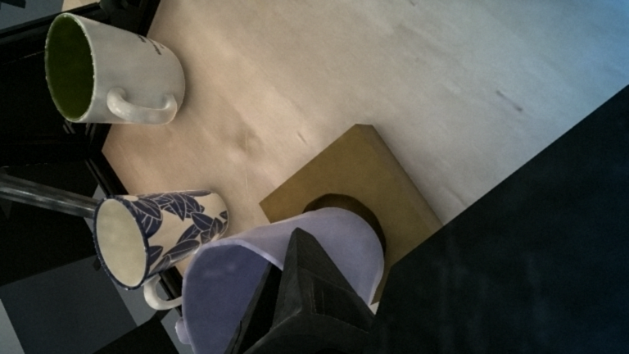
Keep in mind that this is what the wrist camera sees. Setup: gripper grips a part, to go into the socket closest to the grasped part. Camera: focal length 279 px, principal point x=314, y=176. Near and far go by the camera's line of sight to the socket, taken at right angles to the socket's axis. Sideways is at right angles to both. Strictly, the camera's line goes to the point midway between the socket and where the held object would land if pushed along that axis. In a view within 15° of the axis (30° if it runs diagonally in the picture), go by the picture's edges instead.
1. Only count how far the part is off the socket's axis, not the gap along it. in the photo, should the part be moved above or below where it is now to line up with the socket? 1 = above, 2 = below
1
